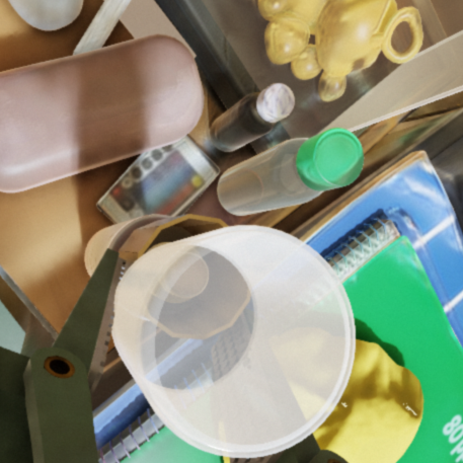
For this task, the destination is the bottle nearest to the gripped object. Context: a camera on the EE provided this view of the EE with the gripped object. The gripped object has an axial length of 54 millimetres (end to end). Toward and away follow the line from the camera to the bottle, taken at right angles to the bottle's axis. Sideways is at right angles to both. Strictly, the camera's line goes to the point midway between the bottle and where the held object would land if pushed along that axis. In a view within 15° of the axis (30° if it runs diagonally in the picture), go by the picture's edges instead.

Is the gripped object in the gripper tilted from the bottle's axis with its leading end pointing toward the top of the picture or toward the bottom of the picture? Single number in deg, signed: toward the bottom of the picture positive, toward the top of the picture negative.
3

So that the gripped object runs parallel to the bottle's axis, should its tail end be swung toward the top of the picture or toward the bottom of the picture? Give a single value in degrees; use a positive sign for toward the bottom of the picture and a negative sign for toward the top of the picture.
3

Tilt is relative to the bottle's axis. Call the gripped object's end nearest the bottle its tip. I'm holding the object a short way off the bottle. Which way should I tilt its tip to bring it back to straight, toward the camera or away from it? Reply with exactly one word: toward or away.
toward

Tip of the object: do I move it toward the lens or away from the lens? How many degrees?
Toward the lens, 4°

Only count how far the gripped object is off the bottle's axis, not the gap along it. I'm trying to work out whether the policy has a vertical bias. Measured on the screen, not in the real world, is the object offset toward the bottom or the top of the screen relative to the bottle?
Bottom

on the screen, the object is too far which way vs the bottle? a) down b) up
a
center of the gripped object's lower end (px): (186,317)
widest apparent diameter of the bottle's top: 125 px
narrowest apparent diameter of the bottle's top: 117 px
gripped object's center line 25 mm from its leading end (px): (210,326)
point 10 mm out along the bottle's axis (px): (206,280)
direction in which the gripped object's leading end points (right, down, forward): [-0.21, 0.00, 0.98]
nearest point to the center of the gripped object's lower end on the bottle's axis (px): (200,278)
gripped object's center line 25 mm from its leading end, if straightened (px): (214,333)
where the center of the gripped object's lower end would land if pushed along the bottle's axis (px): (182,314)
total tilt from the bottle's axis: 5 degrees
